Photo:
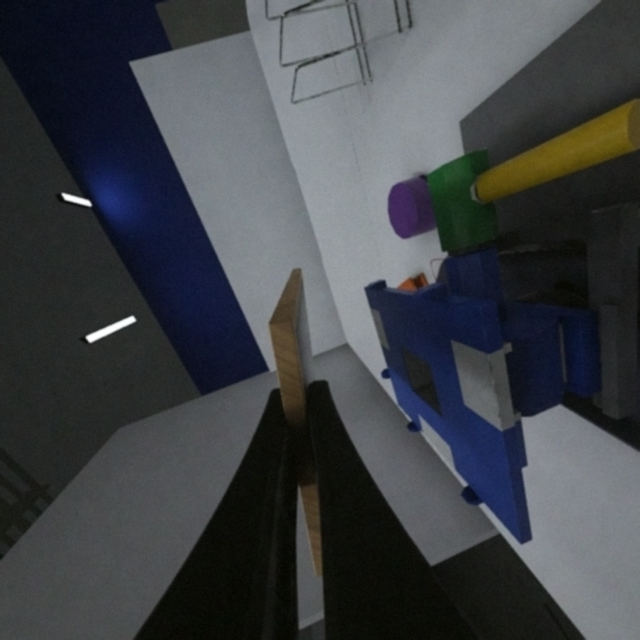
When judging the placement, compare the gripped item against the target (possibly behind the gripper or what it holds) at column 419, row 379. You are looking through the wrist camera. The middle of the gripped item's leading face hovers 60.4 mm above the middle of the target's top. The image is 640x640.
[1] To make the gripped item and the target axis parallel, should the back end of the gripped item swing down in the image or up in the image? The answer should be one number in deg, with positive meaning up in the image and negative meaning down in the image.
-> -14
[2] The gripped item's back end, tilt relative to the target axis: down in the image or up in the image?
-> Up
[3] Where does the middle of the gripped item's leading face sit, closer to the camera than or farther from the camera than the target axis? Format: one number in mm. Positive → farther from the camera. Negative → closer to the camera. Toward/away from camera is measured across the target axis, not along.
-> -15.6
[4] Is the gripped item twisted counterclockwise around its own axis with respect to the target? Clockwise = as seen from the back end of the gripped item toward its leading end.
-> No
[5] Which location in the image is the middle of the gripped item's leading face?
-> (312, 381)
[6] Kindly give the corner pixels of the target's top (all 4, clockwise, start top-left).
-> (363, 286), (481, 306), (522, 548), (397, 405)
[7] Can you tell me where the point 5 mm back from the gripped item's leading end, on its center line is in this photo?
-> (303, 382)
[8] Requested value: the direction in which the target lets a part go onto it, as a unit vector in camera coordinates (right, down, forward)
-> [0.93, -0.35, 0.08]
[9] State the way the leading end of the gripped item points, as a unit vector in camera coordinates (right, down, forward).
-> [0.99, -0.11, 0.02]
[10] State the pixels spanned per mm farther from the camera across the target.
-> 0.6
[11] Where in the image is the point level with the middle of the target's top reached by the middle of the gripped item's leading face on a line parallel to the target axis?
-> (411, 341)
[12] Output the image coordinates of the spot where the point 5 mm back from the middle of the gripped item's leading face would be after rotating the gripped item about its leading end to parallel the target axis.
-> (303, 384)
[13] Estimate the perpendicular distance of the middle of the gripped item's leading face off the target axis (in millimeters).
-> 26.3
